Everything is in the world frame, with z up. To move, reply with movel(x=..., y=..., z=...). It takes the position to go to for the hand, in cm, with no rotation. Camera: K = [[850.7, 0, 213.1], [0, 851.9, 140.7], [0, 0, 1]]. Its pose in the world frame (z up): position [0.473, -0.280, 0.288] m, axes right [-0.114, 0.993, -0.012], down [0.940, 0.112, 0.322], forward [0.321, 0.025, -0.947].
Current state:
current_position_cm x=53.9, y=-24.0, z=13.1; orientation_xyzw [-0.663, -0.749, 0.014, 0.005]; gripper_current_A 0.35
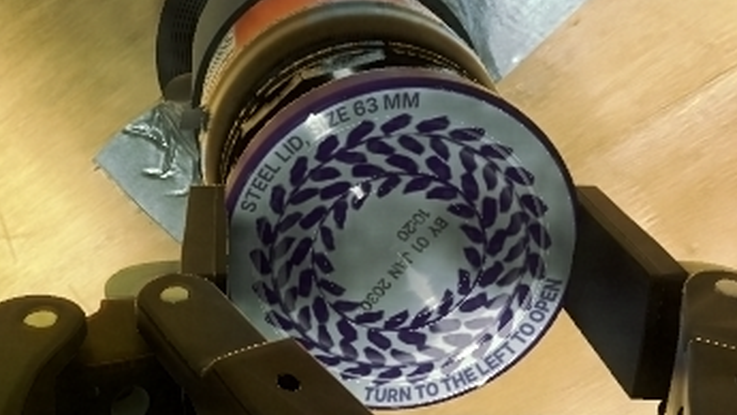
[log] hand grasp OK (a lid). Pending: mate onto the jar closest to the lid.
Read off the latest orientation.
[-0.663, -0.749, 0.014, 0.005]
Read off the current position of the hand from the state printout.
x=53.9, y=-24.0, z=13.1
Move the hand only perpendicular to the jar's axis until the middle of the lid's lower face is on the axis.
movel(x=53.6, y=-24.2, z=13.1)
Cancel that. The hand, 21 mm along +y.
movel(x=53.9, y=-21.9, z=13.1)
